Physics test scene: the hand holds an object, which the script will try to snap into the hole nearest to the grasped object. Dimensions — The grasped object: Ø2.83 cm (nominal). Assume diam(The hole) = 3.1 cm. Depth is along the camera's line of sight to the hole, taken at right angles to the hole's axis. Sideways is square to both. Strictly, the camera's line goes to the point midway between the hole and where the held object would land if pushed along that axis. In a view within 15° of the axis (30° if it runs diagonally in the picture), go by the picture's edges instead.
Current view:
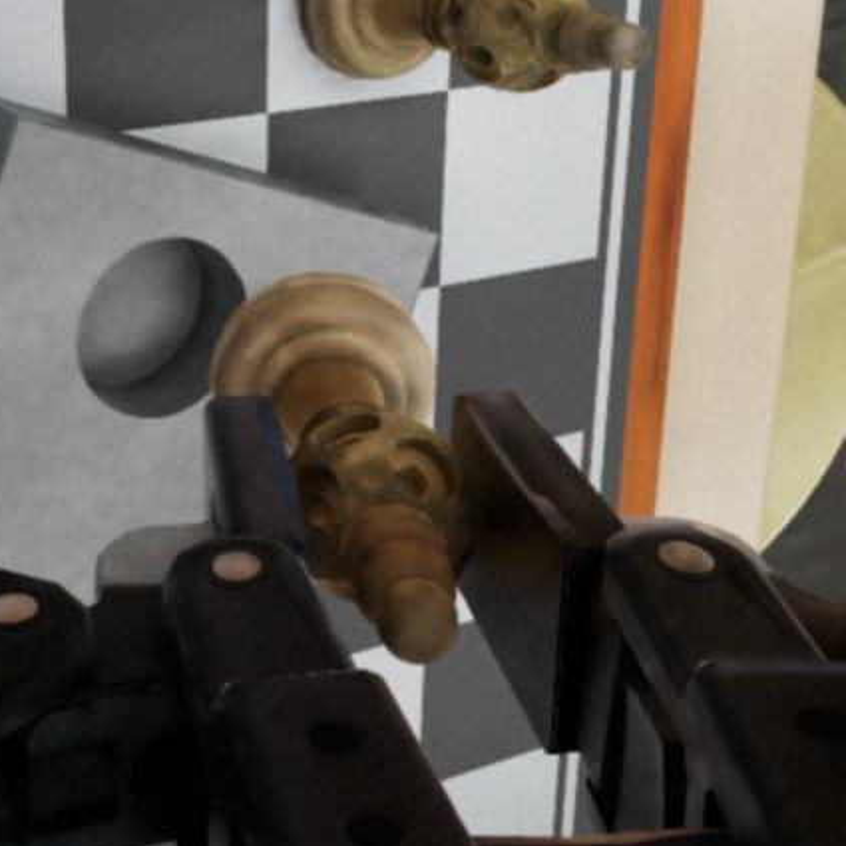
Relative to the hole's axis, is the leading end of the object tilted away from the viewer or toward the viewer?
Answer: Away

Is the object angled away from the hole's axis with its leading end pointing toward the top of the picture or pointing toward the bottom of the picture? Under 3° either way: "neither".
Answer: Up

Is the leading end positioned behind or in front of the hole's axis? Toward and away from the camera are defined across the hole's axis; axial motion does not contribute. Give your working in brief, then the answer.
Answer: Leading end at [315, 369], hole at [163, 328]
Gap along the axis ≈ 49.6 mm
Pushed straight in, it lands at [150, 269]
Its miss has a component of 42.9 px toward the viewer
Scale that way ≈ 5.26 px/mm
Offset = 42.9 / 5.26 = 8.2 mm
Answer: In front

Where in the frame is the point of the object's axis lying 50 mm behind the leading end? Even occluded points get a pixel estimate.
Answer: [379, 551]

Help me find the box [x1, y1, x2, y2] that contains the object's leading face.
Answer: [209, 268, 423, 465]

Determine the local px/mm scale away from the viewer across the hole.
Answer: 5.2

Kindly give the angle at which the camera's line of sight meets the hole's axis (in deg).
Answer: 32°
